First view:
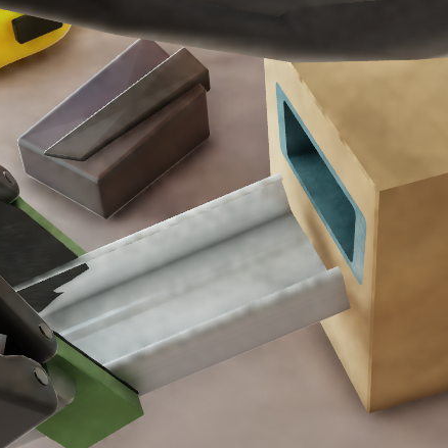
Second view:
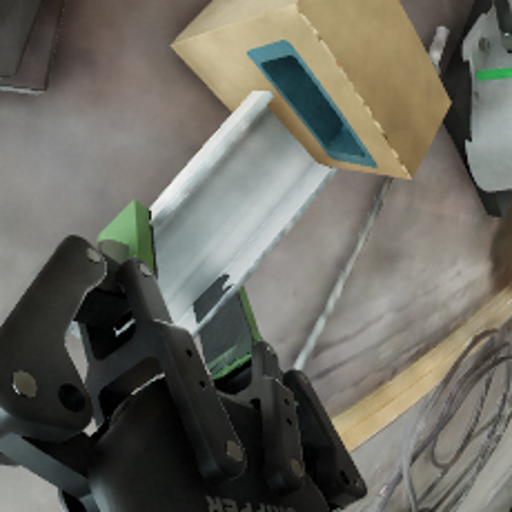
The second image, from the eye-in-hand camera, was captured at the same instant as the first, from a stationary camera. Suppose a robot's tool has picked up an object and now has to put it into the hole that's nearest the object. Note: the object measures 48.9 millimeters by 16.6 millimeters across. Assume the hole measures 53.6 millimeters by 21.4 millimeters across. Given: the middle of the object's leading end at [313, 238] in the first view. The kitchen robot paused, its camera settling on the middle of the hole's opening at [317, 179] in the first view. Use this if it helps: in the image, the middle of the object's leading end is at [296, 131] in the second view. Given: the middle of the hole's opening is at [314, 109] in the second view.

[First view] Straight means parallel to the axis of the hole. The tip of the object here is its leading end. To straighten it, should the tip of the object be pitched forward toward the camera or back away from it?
The tip should be pitched back away from the camera.

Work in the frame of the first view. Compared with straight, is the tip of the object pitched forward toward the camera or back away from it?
The tip is pitched forward toward the camera.
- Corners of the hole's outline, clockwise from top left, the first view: [283, 98], [355, 210], [354, 268], [285, 153]

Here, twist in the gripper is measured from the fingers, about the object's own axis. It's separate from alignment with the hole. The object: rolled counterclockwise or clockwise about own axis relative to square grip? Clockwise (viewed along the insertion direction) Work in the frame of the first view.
Counterclockwise
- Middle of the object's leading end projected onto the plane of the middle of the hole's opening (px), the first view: [328, 234]

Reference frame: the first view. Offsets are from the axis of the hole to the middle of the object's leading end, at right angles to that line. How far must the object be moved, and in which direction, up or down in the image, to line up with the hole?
16.1 mm up

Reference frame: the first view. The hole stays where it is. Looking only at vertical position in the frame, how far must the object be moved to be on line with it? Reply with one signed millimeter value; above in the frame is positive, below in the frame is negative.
+16.1 mm
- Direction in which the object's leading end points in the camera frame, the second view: [0.65, -0.76, 0.07]
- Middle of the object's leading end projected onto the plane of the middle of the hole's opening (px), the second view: [301, 123]
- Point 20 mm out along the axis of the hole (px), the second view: [286, 148]
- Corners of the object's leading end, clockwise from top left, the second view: [250, 89], [269, 90], [339, 172], [317, 164]
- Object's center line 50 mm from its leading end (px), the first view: [153, 305]
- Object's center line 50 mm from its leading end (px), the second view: [216, 223]

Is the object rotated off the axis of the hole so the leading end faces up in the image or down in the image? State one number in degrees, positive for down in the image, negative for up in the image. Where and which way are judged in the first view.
-8

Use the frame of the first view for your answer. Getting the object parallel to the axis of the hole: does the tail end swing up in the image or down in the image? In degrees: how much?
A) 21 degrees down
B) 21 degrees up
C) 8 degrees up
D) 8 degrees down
C

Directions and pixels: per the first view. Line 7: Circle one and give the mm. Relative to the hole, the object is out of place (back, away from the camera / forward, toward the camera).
Back, away from the camera, 4.1 mm

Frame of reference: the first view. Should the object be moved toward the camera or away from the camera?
toward the camera
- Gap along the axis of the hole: 4.5 mm

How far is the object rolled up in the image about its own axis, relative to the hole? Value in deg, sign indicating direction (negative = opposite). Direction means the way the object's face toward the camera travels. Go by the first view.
3

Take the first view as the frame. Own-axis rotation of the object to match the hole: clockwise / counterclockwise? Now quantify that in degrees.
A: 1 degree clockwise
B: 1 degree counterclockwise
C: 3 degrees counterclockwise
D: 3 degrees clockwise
D
